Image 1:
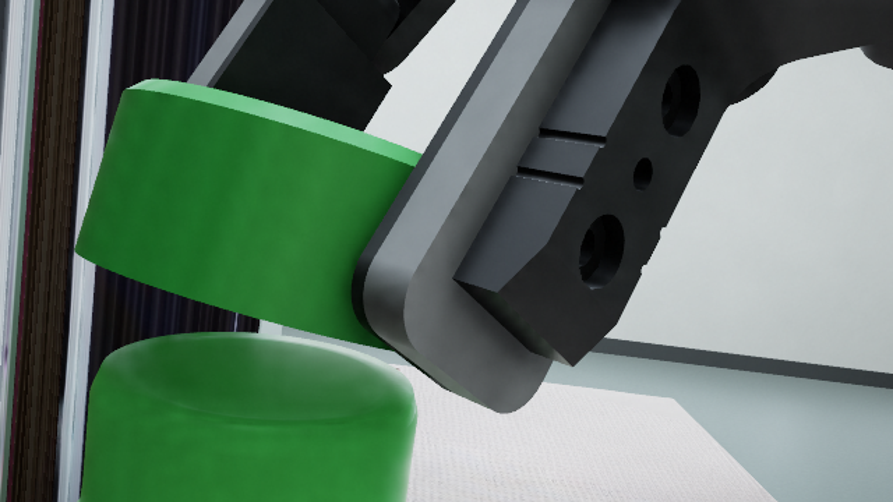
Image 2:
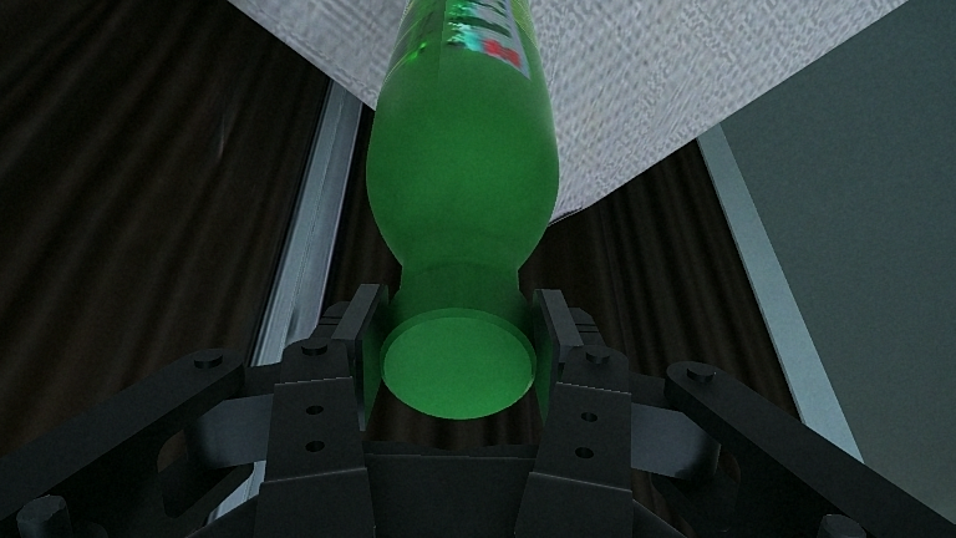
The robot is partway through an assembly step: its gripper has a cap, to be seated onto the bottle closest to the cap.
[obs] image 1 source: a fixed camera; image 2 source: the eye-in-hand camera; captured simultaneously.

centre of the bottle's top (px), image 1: [263, 373]
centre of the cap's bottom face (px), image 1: [273, 301]
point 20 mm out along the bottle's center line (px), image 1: [284, 187]
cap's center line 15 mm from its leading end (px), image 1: [314, 164]
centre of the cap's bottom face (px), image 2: [459, 324]
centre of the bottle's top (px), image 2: [459, 301]
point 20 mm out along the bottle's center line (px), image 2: [457, 362]
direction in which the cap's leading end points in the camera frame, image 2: [0.01, -0.61, 0.80]
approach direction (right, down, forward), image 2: [0.00, -0.77, 0.64]
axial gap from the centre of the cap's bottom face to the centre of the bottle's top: 8.0 mm
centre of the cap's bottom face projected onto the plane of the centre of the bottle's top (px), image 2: [460, 301]
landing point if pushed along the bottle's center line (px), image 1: [265, 374]
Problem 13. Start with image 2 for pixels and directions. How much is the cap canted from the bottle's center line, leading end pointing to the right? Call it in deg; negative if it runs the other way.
1
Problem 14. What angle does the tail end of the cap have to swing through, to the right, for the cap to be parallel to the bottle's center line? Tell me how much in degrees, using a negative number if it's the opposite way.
1
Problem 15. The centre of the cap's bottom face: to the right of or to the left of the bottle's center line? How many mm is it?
right, 0.4 mm
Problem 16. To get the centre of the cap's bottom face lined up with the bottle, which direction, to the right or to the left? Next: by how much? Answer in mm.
left, 0.4 mm
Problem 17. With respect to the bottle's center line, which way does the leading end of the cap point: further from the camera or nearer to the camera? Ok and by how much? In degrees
further, 13°
